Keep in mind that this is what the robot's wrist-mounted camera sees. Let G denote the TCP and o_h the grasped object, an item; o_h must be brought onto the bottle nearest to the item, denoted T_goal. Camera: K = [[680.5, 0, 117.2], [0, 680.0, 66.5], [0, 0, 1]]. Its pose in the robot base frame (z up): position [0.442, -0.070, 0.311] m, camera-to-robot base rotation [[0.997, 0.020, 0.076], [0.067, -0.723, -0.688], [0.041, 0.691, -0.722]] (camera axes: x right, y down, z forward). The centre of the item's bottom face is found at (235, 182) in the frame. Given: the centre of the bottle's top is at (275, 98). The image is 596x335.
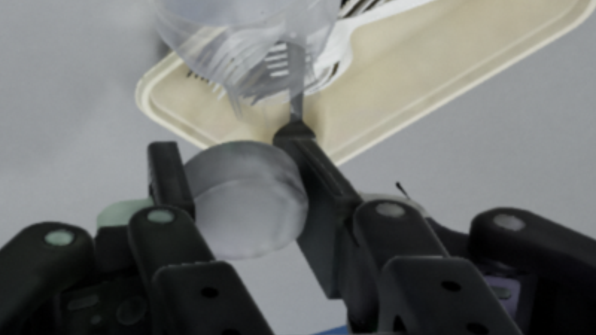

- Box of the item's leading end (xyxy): [173, 138, 298, 221]
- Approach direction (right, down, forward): [-0.04, -0.69, 0.72]
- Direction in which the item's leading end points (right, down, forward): [-0.04, -0.63, 0.78]
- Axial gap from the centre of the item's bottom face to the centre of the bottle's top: 25.0 mm
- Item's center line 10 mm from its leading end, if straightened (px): (242, 218)
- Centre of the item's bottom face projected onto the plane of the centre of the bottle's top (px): (219, 105)
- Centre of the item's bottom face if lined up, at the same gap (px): (297, 175)
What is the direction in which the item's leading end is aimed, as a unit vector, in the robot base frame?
[0.01, -0.08, -1.00]
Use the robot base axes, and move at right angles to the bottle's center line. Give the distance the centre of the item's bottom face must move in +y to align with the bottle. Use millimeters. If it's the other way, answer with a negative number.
3.0
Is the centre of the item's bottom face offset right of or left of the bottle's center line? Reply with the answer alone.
Left
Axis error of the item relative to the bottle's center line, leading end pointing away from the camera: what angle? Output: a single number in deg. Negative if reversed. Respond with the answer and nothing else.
4.8
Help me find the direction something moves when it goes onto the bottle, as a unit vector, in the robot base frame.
[0.00, 0.00, -1.00]
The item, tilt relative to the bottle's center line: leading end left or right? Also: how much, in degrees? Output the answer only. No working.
Left, 1.2 degrees
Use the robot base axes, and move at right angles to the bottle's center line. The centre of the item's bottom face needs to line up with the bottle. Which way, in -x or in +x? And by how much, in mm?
+x, 14.2 mm
